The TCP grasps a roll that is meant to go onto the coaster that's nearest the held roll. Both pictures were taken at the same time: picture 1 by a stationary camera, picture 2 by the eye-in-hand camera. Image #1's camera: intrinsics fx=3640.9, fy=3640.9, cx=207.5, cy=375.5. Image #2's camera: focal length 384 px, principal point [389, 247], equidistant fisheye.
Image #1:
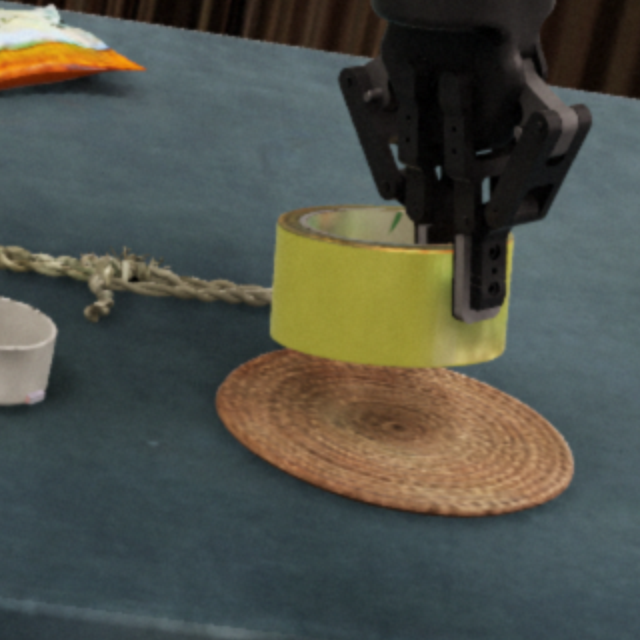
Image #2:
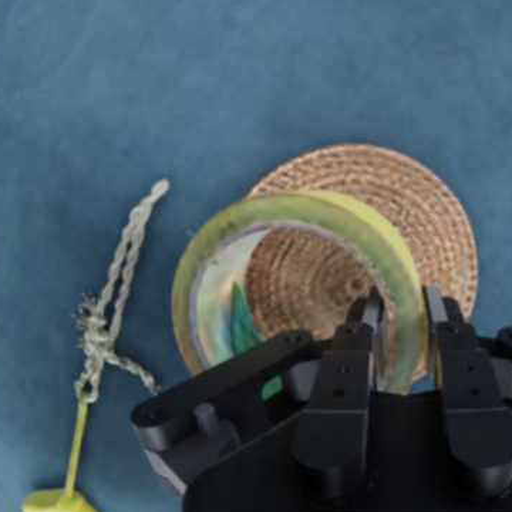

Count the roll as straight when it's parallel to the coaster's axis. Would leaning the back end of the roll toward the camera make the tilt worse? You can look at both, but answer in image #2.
Yes
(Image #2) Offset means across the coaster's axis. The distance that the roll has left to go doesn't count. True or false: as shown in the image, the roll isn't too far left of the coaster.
False
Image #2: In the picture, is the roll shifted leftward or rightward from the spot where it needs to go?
It's shifted leftward.
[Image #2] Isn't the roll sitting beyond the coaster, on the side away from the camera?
No
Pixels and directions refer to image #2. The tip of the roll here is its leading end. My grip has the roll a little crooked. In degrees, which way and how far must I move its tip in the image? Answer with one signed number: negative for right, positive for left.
13°
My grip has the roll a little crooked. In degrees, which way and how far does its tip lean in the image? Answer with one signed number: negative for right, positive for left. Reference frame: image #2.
-13°
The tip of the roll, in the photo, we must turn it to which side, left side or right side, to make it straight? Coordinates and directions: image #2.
left
